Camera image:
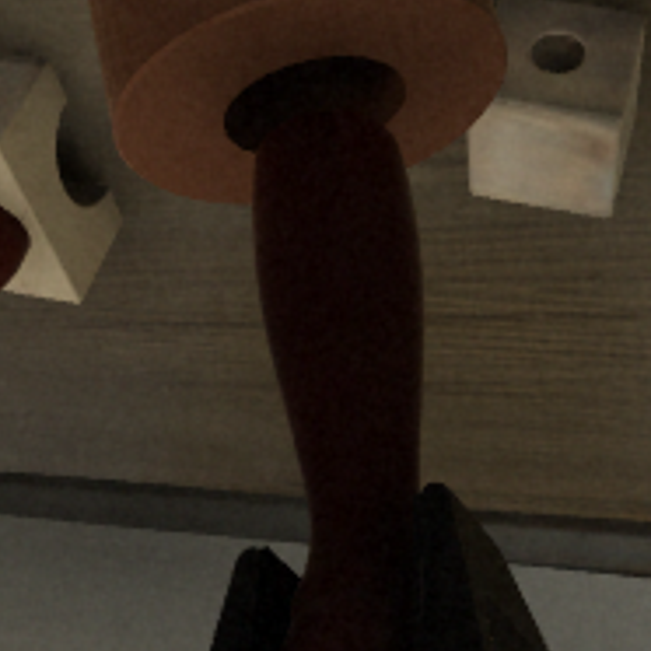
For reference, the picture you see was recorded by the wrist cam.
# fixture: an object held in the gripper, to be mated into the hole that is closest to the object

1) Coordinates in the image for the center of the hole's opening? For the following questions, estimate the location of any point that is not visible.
[316, 109]
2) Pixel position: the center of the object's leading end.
[328, 159]
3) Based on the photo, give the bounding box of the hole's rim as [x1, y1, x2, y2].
[223, 56, 406, 157]
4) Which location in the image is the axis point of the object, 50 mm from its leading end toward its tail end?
[362, 531]
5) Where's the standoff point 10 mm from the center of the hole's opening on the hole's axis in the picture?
[334, 180]
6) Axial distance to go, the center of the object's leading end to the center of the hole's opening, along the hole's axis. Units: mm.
6.8 mm
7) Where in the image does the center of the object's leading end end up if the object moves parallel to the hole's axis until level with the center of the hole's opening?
[315, 111]
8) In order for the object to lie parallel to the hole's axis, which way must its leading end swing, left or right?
Left
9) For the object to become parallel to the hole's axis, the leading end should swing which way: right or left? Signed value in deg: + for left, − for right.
6
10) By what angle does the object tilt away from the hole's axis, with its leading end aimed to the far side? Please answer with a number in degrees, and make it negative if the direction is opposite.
16
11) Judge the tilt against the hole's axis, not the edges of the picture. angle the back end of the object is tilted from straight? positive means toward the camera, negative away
+16°
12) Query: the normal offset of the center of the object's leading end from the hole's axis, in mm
0.4 mm
